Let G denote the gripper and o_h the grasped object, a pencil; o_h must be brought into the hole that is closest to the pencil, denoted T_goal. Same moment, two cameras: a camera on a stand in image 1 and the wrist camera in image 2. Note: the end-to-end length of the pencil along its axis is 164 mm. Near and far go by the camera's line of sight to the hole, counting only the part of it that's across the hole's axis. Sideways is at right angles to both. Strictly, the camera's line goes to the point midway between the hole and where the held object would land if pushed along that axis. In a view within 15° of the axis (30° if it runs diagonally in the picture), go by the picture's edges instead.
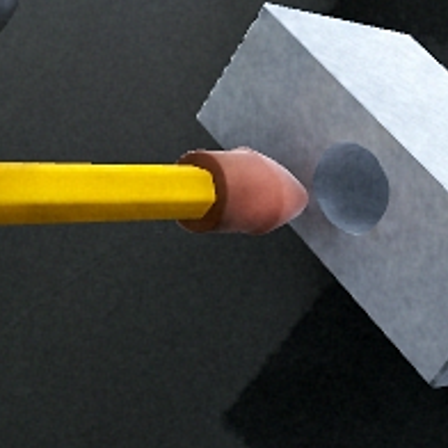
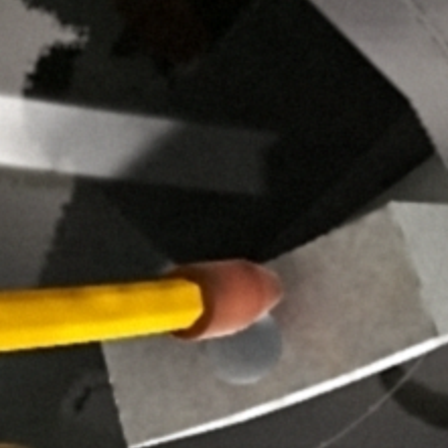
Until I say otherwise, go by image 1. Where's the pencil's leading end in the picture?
[290, 191]
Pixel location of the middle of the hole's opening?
[350, 187]
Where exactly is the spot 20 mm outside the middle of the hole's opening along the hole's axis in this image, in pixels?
[262, 181]
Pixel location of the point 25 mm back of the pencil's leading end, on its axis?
[183, 192]
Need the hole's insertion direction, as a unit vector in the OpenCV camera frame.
[0.64, 0.03, 0.77]
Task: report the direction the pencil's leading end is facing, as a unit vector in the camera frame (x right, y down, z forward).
[0.59, -0.01, 0.81]
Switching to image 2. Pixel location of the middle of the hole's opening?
[244, 346]
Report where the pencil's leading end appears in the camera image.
[264, 292]
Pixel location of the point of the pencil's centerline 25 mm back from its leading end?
[172, 304]
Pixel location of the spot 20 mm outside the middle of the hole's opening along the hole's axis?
[178, 356]
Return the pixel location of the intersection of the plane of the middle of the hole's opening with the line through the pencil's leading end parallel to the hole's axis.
[269, 291]
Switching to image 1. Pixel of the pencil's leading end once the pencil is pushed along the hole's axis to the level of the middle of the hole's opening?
[296, 191]
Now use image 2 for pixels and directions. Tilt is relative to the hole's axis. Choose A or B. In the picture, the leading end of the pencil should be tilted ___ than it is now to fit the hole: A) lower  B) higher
A
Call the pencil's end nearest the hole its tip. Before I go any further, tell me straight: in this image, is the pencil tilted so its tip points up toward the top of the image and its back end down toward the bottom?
Yes
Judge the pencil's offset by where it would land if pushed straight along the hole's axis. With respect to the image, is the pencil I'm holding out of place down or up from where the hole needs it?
up
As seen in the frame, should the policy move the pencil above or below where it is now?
Below
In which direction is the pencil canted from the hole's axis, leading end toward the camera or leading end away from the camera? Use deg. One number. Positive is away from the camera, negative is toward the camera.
-4
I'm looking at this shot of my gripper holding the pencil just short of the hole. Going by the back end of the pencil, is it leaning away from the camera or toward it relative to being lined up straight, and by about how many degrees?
Away from the camera, 4°
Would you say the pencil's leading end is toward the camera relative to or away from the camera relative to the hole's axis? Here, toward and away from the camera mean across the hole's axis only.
Toward
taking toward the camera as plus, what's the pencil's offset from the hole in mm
+6 mm
